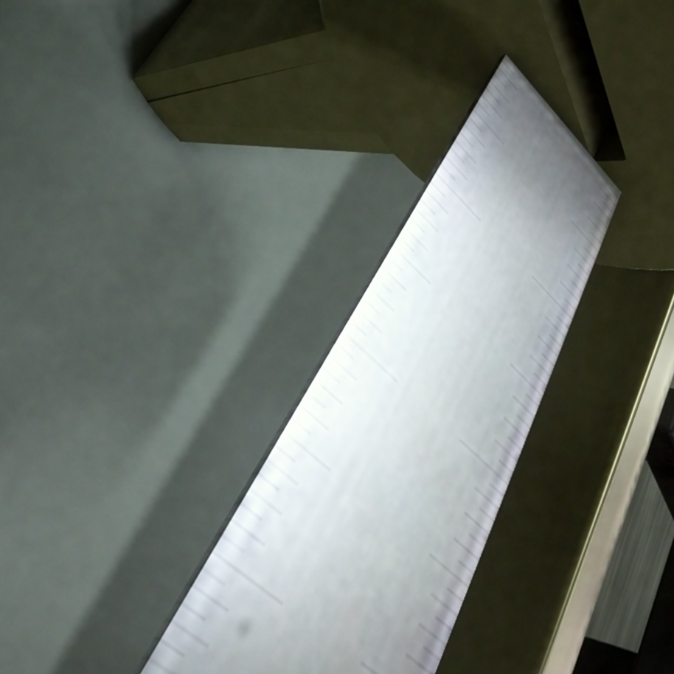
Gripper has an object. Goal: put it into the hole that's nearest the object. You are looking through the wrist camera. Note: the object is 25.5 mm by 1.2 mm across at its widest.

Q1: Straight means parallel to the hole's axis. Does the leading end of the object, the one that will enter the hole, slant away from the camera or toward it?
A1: away

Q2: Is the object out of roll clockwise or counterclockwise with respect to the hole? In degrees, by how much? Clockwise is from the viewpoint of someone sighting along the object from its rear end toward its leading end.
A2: 25.2 degrees counterclockwise

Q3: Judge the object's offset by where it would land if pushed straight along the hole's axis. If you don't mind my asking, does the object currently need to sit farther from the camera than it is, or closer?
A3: closer

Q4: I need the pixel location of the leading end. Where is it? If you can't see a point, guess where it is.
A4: (562, 126)

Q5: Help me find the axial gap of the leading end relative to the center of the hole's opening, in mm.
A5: 5.2

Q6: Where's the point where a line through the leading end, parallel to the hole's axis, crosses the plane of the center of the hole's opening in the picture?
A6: (575, 100)

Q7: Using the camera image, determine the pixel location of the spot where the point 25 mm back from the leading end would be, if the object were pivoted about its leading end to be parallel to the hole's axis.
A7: (496, 269)
